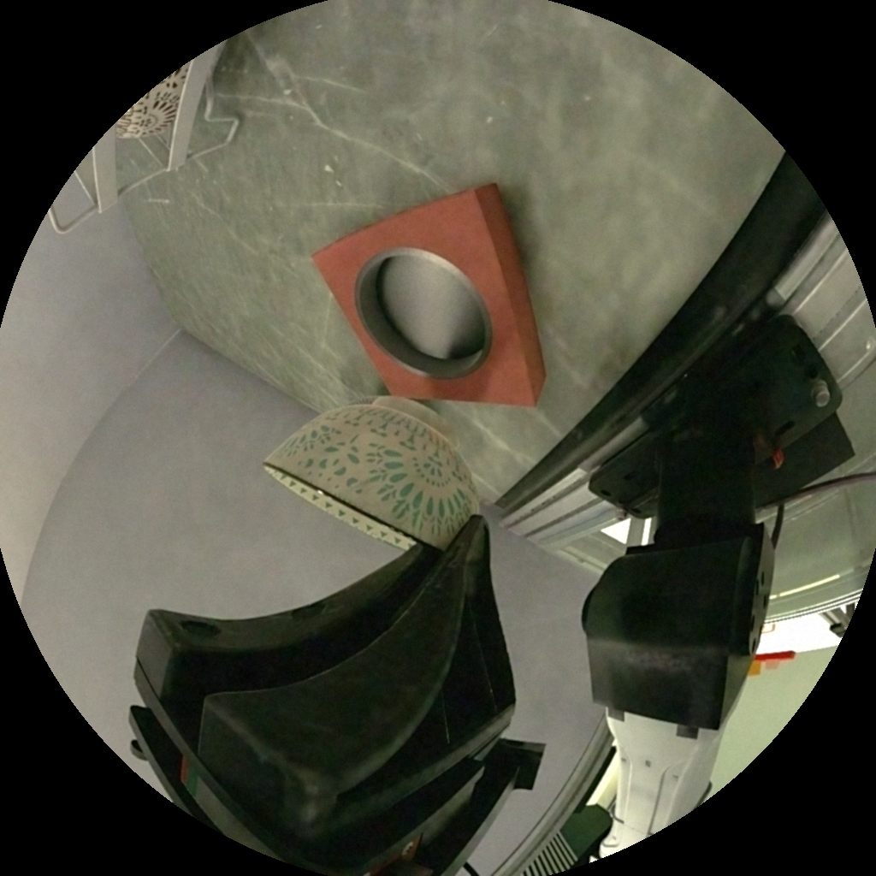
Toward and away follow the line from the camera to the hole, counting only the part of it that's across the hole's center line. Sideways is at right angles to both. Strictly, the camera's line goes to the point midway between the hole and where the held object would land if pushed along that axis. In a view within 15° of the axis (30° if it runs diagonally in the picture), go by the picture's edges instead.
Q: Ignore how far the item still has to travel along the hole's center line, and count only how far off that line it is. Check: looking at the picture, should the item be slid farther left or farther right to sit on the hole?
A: Farther left

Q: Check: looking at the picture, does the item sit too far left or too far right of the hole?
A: Too far right

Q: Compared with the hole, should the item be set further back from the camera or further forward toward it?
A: Further forward

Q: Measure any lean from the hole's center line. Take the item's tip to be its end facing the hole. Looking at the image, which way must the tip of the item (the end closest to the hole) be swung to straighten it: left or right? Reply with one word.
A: right

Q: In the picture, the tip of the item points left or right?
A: left

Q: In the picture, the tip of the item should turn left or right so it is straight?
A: right

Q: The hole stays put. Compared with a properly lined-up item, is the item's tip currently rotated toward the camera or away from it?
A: The tip is rotated 4° toward the camera.

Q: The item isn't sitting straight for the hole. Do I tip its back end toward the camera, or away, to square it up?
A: Toward
